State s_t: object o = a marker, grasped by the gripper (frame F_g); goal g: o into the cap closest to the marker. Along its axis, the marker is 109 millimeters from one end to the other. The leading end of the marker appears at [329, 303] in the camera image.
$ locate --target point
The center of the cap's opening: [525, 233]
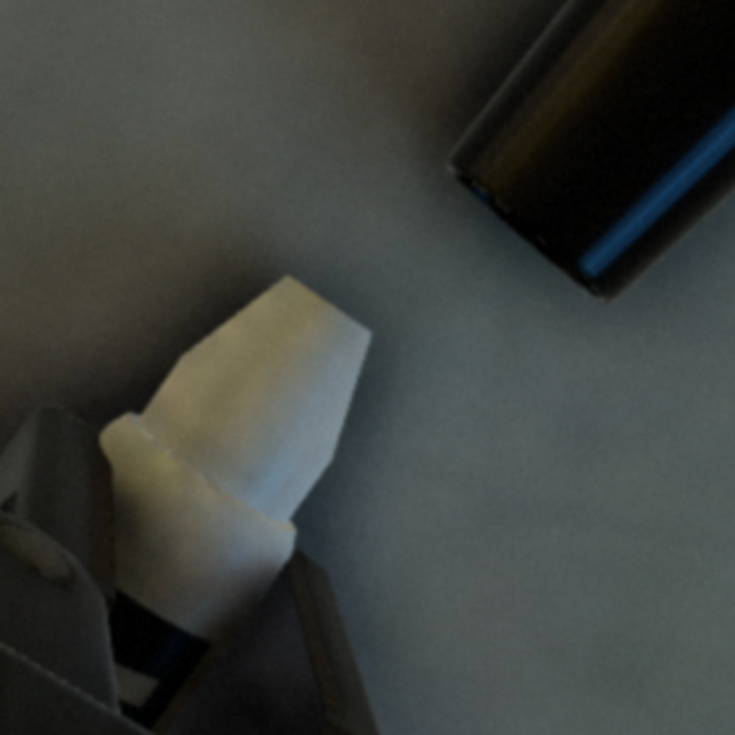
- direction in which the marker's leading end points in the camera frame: [0.56, -0.82, -0.14]
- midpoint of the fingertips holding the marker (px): [114, 581]
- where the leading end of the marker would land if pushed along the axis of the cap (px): [450, 169]
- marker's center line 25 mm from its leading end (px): [149, 558]

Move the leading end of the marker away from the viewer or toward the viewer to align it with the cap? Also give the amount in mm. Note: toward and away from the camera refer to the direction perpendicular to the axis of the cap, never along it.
Unclear from this view: probably between 9.0 mm toward and 4.0 mm away. I'd look again from closer, or from another side.
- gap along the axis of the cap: 13.7 mm
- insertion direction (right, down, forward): [0.64, -0.74, -0.20]
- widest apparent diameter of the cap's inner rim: 195 px
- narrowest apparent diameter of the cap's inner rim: 11 px

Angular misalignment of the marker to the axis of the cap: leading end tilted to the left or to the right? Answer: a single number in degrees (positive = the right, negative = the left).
-7

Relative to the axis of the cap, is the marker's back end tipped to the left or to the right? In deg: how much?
right, 7°

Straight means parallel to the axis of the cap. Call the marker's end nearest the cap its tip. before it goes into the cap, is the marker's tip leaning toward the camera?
no

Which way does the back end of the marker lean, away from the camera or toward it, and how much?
Toward the camera, 3 degrees.
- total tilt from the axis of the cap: 7°
